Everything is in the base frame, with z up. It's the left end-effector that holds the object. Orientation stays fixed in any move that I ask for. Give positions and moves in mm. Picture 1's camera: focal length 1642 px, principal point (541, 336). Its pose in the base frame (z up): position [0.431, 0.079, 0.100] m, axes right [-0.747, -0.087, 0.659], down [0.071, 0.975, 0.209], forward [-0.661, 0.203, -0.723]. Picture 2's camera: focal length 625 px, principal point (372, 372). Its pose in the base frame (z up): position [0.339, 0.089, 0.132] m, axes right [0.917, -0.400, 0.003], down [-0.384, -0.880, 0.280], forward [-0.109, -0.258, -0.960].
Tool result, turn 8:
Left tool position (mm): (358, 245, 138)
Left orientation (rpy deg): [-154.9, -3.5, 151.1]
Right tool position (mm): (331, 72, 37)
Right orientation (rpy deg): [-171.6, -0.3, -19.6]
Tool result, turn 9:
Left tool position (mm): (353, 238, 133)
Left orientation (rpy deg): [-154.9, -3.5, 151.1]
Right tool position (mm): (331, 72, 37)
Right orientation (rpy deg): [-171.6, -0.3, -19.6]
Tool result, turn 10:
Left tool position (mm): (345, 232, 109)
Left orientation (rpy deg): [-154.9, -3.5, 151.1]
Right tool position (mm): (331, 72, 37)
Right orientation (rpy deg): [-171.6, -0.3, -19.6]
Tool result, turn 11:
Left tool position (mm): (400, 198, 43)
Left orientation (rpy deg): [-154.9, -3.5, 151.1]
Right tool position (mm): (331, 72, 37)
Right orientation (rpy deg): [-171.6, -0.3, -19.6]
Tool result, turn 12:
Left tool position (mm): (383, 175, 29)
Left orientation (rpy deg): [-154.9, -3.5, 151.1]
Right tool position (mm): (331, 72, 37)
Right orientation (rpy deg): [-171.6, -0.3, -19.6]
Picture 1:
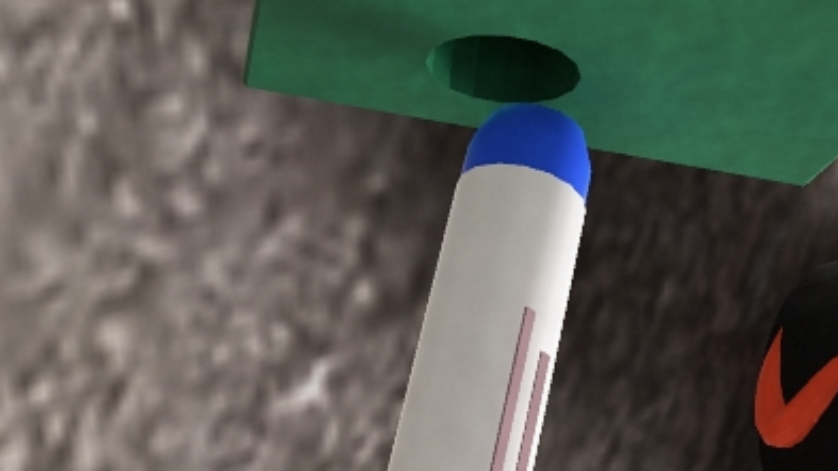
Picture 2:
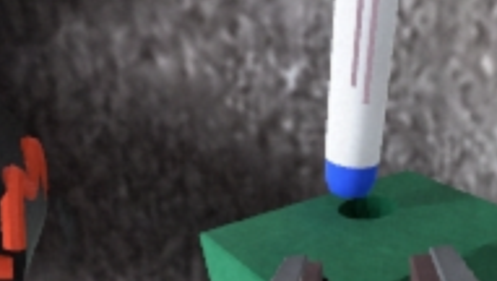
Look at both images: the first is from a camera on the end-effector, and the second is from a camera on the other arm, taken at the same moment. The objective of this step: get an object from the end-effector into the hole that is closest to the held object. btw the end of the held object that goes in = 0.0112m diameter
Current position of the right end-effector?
(331, 72, 37)
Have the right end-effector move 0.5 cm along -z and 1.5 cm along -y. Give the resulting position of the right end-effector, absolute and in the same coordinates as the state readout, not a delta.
(331, 57, 32)
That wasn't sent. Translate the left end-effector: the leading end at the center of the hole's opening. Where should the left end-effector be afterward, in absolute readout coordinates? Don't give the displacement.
(386, 171, 27)
